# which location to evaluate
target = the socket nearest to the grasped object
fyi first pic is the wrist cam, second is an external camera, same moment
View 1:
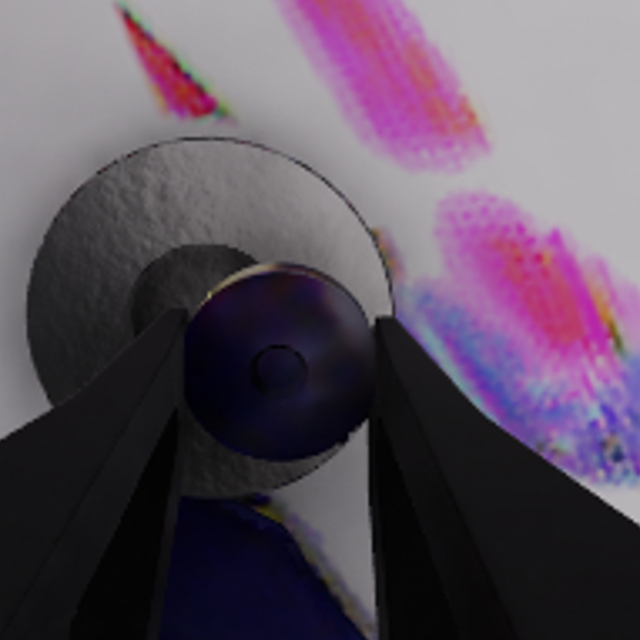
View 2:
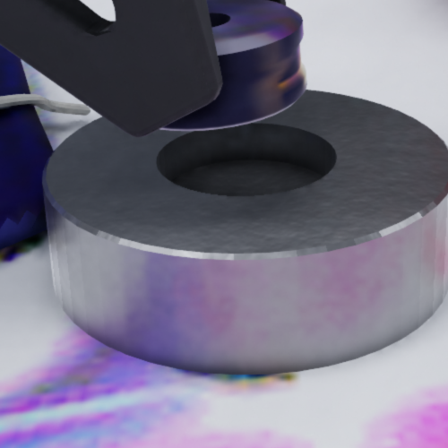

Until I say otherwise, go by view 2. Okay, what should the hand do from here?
Swing the grasped object's back end 3.2° to the right, pivoting on its leading end. Move the grasped object 5 mm to the right and 12 mm further from the camera. Then guide it straight in.

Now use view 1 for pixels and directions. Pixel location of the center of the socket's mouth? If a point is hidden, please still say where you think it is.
[205, 325]

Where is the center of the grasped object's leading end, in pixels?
[280, 350]

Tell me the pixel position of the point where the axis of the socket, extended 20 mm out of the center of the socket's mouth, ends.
[190, 349]

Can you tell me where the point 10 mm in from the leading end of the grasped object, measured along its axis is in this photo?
[279, 369]

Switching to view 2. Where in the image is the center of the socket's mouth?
[245, 156]

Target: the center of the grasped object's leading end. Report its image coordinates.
[209, 97]

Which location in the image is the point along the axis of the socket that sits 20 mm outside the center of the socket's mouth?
[242, 35]

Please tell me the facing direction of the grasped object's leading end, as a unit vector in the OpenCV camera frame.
[0.11, 0.92, 0.36]

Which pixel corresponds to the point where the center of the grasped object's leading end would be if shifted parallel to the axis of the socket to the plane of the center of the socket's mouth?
[213, 190]

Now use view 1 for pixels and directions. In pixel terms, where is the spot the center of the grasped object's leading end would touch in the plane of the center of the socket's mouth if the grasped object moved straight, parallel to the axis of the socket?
[282, 333]

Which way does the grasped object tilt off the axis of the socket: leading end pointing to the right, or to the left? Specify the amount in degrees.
right, 0.4°
